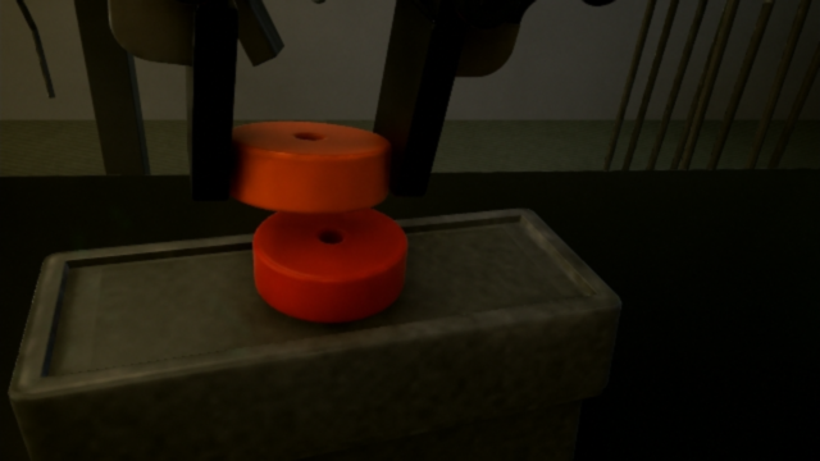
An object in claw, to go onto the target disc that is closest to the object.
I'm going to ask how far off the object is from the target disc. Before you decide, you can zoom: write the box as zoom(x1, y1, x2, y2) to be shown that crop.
zoom(100, 30, 490, 420)
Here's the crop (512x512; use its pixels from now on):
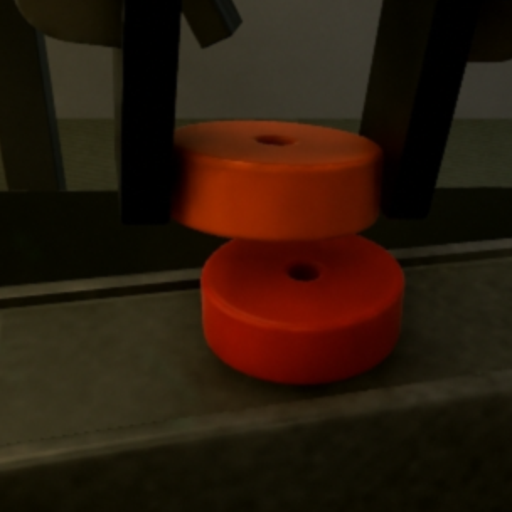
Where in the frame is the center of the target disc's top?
(304, 269)
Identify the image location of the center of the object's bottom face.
(272, 210)
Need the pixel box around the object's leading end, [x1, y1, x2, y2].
[163, 183, 378, 244]
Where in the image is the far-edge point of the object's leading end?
(273, 183)
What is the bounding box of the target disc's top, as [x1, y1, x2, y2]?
[201, 223, 404, 326]
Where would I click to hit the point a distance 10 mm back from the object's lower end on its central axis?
(275, 149)
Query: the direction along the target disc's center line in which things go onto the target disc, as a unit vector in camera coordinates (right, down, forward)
[-0.07, 0.86, 0.50]
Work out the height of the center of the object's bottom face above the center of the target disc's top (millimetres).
11
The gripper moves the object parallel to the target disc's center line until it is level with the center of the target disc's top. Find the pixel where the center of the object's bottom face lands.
(273, 269)
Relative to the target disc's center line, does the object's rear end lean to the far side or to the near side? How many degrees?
10.6° to the far side
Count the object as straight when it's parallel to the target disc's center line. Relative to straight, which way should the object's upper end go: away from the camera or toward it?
Its upper end should go toward the camera.
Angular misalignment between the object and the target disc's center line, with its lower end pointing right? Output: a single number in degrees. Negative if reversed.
-2.5
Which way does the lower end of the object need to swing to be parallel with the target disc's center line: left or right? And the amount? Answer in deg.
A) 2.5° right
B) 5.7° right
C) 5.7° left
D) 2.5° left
A
